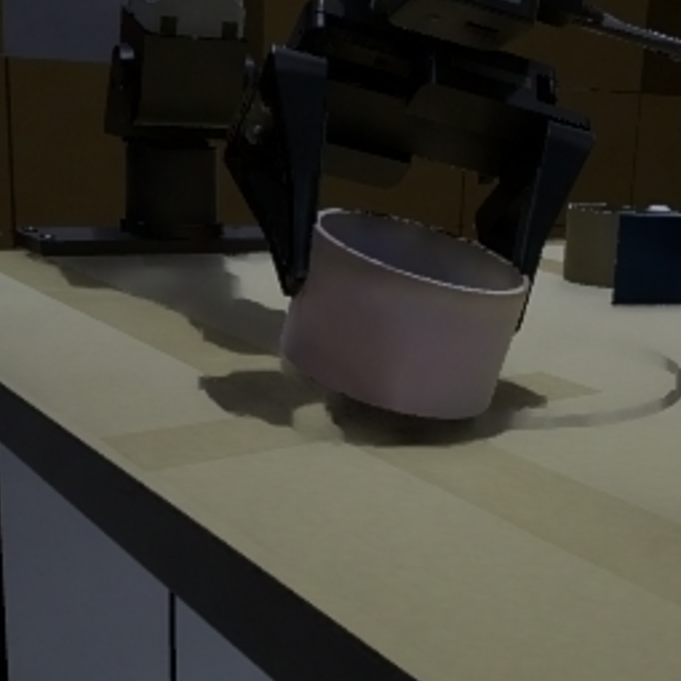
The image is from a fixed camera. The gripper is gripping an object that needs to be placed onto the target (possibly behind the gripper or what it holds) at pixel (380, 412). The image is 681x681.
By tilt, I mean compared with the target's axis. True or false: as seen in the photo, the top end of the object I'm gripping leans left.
False
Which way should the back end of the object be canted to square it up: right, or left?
It should be canted left.
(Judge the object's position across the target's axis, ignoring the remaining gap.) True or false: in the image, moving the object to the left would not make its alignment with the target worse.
True
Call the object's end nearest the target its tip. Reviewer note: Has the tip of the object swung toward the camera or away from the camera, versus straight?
The tip has swung 7° away from the camera.
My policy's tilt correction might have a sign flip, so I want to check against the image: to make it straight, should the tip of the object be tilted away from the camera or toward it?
The tip should be tilted toward the camera.
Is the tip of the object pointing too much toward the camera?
No
